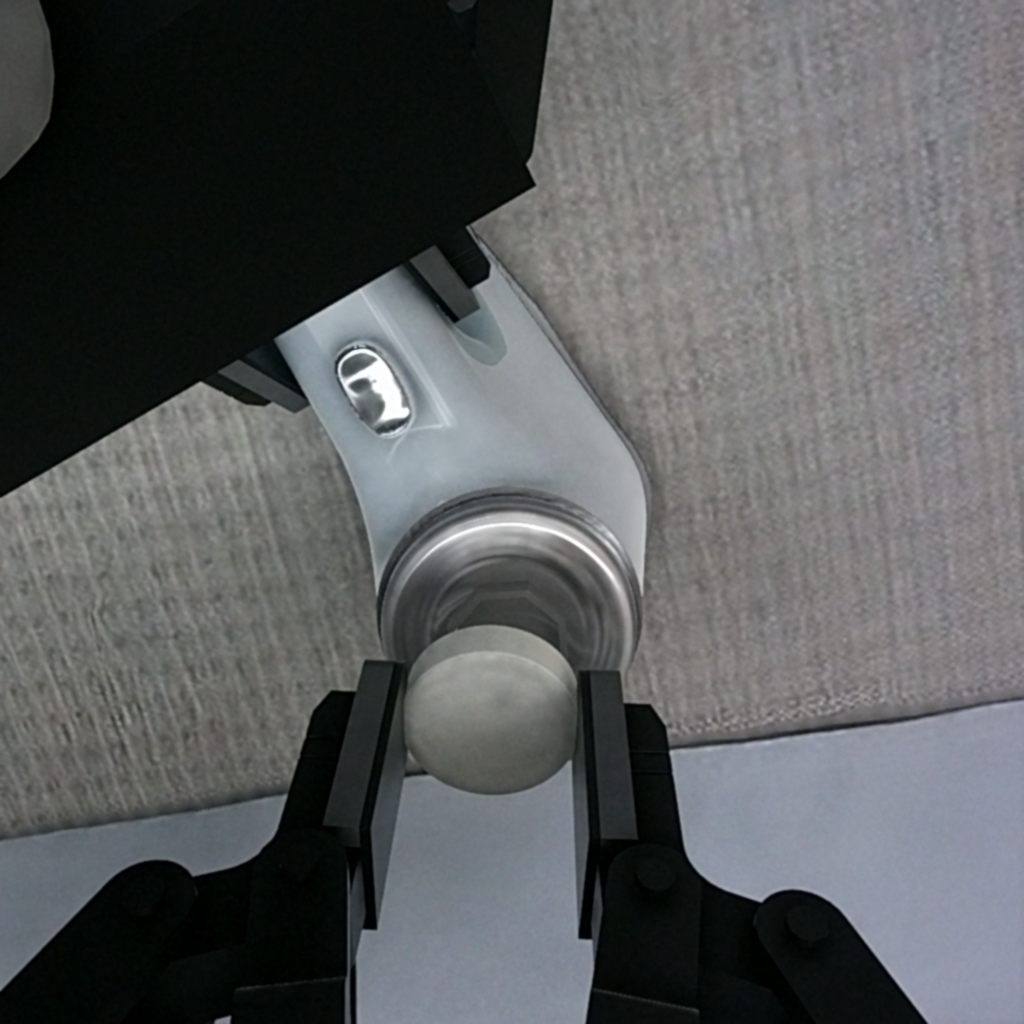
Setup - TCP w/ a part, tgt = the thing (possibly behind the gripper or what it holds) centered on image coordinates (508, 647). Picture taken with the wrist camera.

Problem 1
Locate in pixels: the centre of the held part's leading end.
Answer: [492, 697]

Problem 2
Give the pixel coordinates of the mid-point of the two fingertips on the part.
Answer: [490, 731]

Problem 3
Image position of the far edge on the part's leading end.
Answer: [489, 765]

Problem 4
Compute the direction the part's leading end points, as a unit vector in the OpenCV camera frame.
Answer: [0.03, -0.45, 0.89]

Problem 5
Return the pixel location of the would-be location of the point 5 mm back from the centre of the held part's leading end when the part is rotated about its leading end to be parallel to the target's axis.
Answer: [491, 711]

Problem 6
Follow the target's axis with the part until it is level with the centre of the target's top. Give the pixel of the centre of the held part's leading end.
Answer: [495, 647]

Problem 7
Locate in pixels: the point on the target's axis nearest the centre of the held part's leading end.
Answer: [506, 698]

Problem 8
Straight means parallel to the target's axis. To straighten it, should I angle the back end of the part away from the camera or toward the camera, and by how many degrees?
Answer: Toward the camera, 11.4 degrees

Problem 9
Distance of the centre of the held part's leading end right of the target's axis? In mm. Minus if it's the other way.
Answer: -2

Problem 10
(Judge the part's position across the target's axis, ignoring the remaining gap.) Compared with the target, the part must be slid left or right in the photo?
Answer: Right

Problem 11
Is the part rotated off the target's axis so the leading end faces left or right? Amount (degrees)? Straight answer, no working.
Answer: Right, 0.9°

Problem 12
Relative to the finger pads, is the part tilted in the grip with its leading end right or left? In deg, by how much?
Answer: Right, 0.3°
